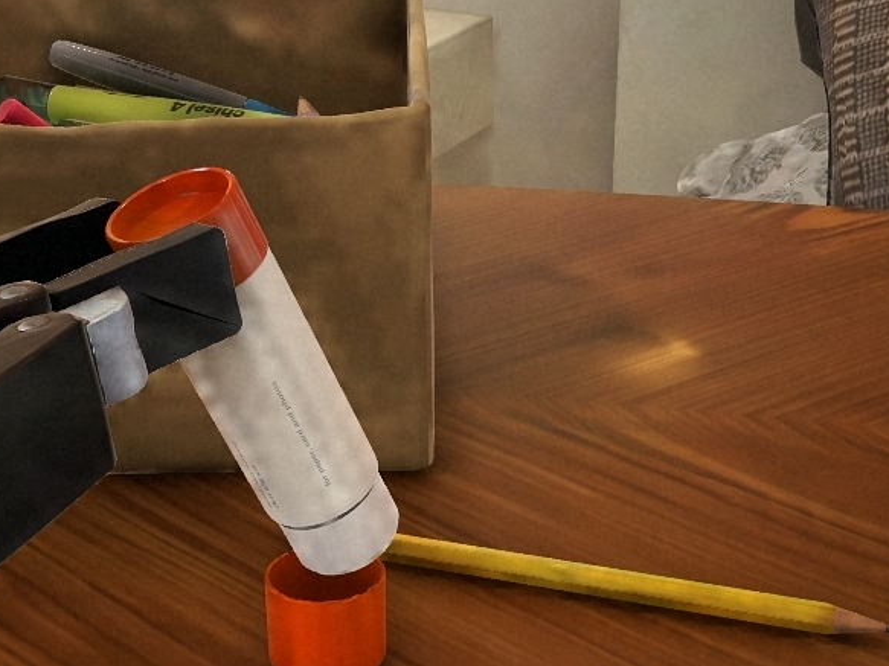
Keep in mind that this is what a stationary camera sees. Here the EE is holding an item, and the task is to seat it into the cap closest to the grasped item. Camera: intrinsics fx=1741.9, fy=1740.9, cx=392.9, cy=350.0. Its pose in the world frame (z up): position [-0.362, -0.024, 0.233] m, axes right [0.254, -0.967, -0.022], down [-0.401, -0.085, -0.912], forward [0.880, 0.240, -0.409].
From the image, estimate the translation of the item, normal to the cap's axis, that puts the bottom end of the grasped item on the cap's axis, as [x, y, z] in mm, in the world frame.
[-0.6, 6.7, 0.0]
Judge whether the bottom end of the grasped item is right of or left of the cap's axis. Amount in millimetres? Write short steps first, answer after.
Lower end at (352, 541), cap at (324, 573)
Gap along the axis ≈ 8.9 mm
Pushed straight in, it lands at (353, 575)
Its miss has a component of 29.0 px right
Scale that way ≈ 4.38 px/mm
Offset = 29.0 / 4.38 = 6.6 mm
Answer: 6.6 mm right
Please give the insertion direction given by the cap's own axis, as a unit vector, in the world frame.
[0.00, 0.00, -1.00]
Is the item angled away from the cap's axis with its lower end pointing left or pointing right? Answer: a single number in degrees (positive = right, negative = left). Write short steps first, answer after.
Lower end at (352, 541)
50 mm back along its center line: (260, 376)
If it were straight, that would be at (345, 339)
The difference has a component of 85.4 px left
At about 4.71 px/mm, that's 85.4 / 4.71 = 18.1 mm
Its upper end leans asin(18.1 / 50) = 21° that way, so its lower end points right
Answer: 21
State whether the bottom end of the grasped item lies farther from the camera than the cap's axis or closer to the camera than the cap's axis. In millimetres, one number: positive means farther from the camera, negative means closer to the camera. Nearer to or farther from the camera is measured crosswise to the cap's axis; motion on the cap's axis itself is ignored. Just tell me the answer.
-1.5
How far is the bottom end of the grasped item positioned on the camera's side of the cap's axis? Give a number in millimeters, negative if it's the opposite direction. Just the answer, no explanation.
1.5
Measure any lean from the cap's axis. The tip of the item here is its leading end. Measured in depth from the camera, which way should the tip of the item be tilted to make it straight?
Toward the camera
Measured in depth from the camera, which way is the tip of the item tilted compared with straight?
Away from the camera
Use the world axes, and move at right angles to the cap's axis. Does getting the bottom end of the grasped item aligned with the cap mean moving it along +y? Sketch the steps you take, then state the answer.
Move right ≈ -6.6 mm, along [0.30, -0.95, 0.00]
Move farther from the camera ≈ 1.5 mm, along [0.95, 0.30, 0.00]
y: -6.6 × -0.95 + 1.5 × 0.3 = 6.7 mm
Answer: yes
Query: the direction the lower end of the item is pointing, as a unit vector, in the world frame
[0.27, -0.30, -0.92]
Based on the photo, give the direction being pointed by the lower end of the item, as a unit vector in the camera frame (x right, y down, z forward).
[0.37, 0.75, 0.54]
